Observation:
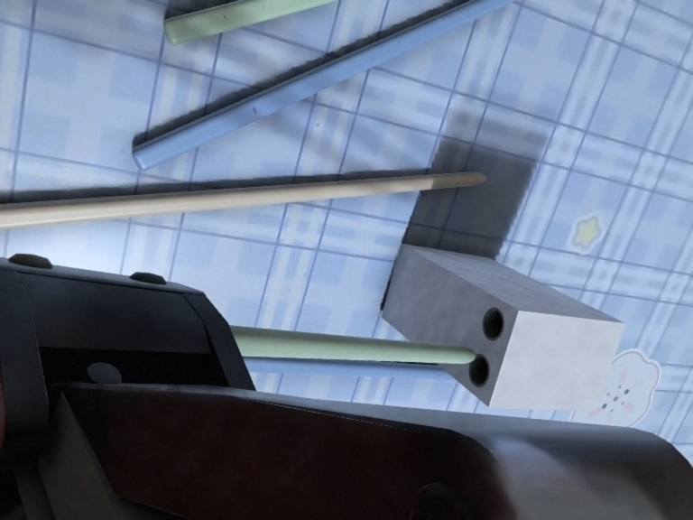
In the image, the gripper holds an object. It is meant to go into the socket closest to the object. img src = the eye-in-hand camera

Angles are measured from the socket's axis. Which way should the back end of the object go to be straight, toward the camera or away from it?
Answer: Away from the camera, by 17°.
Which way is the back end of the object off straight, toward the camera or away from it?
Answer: Toward the camera, by 17°.
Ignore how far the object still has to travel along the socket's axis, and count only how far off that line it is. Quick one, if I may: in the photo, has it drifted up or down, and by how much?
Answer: Up, 4.4 mm
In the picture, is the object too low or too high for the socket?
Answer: It's too high in the picture.
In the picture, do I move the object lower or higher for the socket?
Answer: Move it lower in the picture.
